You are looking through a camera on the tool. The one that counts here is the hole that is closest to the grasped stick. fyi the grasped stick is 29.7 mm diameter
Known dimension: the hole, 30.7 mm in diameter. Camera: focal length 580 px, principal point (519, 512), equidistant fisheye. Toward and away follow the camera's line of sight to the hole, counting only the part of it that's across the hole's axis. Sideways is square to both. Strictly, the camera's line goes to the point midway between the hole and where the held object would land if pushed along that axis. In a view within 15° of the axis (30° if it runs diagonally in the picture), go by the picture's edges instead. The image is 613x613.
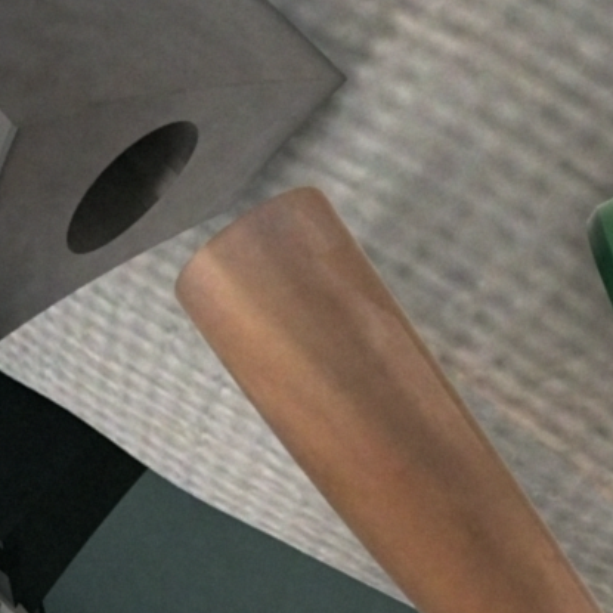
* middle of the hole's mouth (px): (133, 188)
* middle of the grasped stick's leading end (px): (243, 236)
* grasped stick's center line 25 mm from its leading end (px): (325, 354)
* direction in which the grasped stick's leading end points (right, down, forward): [-0.51, -0.75, -0.42]
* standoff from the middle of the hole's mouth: 23 mm
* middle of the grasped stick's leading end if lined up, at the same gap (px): (213, 273)
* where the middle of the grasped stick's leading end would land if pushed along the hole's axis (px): (159, 148)
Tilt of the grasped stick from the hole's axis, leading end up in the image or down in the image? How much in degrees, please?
9 degrees up
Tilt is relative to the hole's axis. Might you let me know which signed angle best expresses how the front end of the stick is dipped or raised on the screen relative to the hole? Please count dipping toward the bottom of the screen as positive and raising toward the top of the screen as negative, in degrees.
-9°
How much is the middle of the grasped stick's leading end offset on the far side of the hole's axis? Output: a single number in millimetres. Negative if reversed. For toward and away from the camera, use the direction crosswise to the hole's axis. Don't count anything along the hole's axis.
-5
